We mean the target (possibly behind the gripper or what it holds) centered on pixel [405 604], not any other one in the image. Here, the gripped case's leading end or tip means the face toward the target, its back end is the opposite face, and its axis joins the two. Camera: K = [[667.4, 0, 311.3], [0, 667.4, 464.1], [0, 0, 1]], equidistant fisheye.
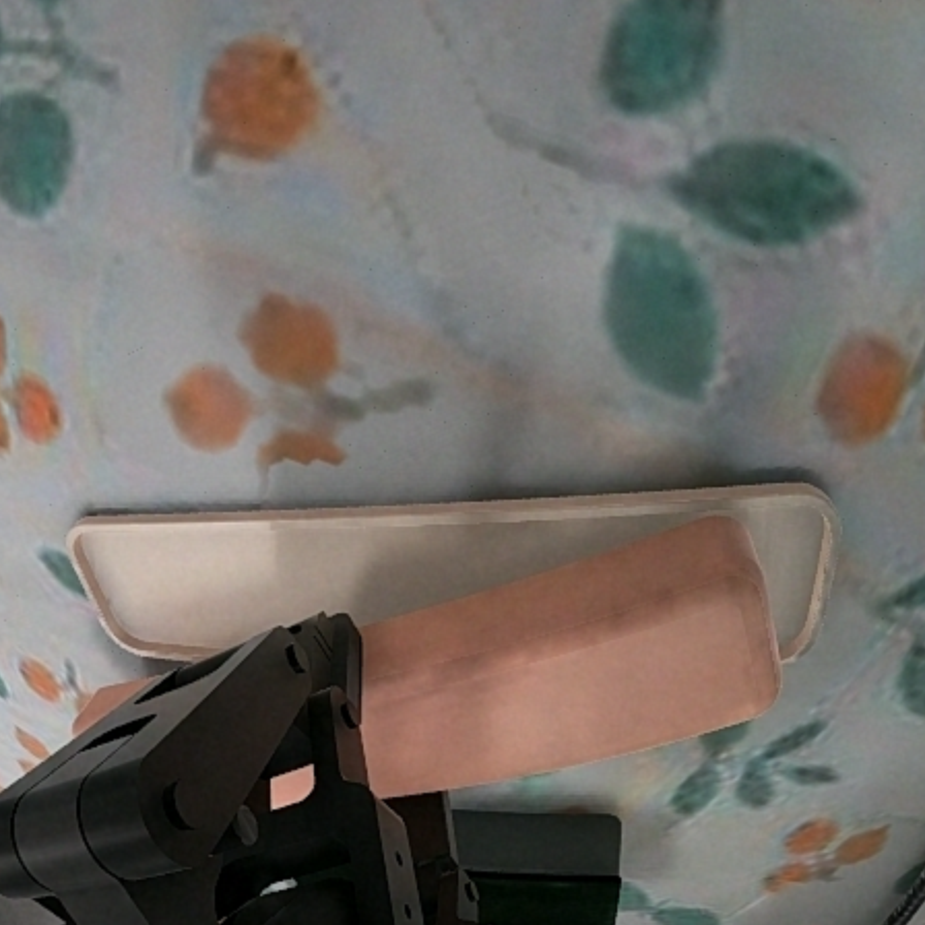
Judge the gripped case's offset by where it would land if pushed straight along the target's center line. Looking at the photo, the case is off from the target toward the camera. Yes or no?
No
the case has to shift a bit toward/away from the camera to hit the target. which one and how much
toward, 27.8 mm
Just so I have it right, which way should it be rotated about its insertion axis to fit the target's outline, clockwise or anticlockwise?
Clockwise
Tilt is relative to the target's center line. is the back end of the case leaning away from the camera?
no
